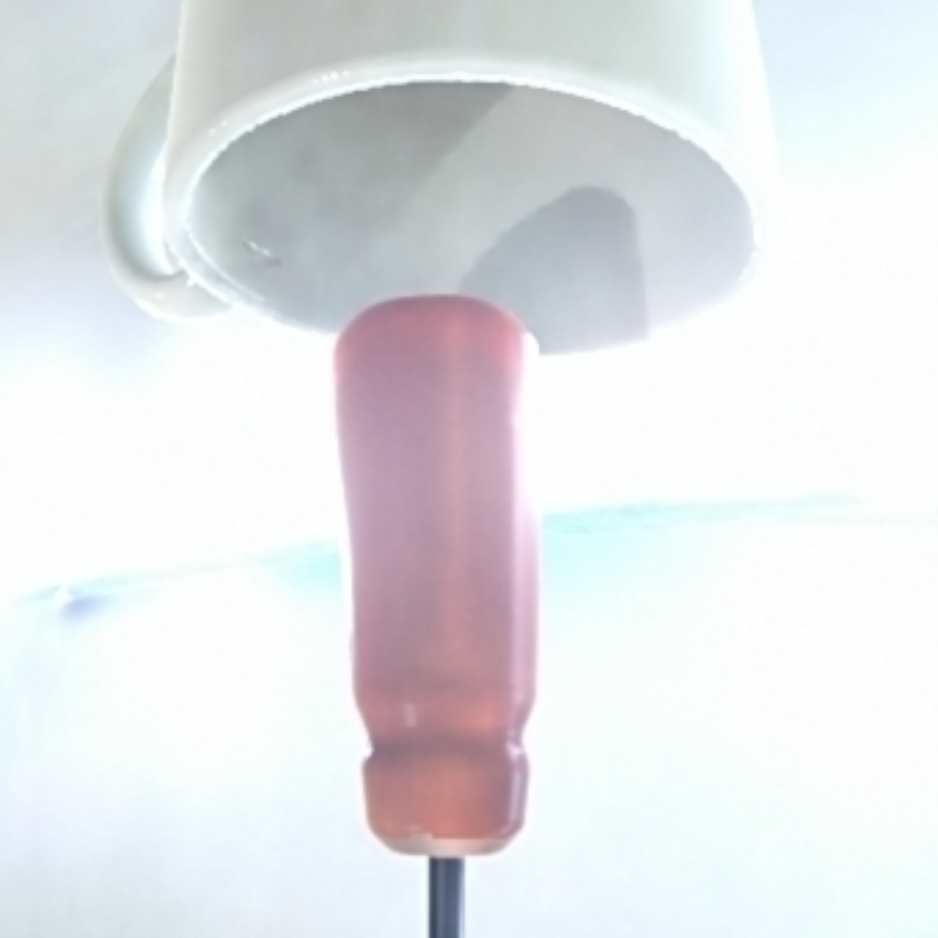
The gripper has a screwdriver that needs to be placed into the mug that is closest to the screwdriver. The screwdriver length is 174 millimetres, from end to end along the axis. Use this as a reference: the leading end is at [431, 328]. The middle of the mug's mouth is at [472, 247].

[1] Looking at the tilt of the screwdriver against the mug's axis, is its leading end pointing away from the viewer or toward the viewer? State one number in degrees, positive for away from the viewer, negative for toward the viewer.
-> -1

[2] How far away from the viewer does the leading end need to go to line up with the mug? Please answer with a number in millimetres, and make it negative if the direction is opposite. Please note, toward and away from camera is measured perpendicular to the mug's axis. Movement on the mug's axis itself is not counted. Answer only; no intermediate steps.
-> -20.2

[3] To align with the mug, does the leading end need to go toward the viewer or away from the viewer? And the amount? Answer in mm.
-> toward, 20.2 mm
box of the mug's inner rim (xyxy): [186, 80, 759, 355]
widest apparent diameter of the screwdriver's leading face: 187 px
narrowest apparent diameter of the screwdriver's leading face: 72 px
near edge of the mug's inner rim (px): [478, 80]
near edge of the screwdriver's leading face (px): [430, 288]
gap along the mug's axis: 4.8 mm
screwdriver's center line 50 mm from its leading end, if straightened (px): [423, 620]
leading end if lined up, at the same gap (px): [472, 275]
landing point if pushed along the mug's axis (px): [432, 303]
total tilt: 4°
